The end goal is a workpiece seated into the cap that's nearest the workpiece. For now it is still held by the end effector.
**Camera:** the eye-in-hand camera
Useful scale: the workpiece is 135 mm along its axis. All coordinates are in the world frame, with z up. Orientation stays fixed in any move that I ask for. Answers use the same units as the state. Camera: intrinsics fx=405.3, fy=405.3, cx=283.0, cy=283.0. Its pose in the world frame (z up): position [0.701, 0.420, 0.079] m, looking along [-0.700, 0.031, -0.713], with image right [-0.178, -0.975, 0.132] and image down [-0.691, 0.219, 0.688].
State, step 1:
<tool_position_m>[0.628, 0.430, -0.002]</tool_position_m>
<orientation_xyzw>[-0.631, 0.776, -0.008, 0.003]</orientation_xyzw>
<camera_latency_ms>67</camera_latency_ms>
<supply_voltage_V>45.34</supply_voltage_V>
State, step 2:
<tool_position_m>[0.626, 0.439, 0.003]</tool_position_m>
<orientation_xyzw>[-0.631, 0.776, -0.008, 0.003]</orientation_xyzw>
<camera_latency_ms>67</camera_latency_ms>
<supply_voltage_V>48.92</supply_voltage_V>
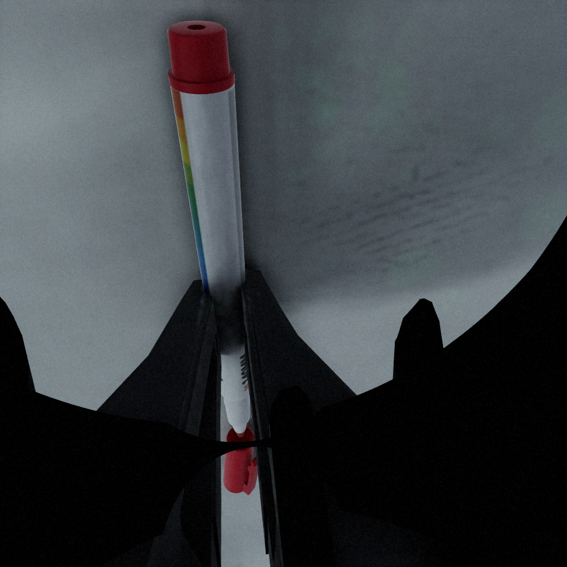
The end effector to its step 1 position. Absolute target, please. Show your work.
Now at [0.626, 0.439, 0.003]
Move by [0.002, -0.009, -0.005]
x: 0.626 + 0.002 = 0.628
y: 0.439 - 0.009 = 0.430
z: 0.003 - 0.005 = -0.002
Final answer: [0.628, 0.430, -0.002]
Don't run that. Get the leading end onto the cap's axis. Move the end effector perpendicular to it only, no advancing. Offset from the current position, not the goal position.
[0.000, 0.000, 0.000]
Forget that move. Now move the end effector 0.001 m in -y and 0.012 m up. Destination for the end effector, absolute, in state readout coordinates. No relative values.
[0.626, 0.438, 0.015]
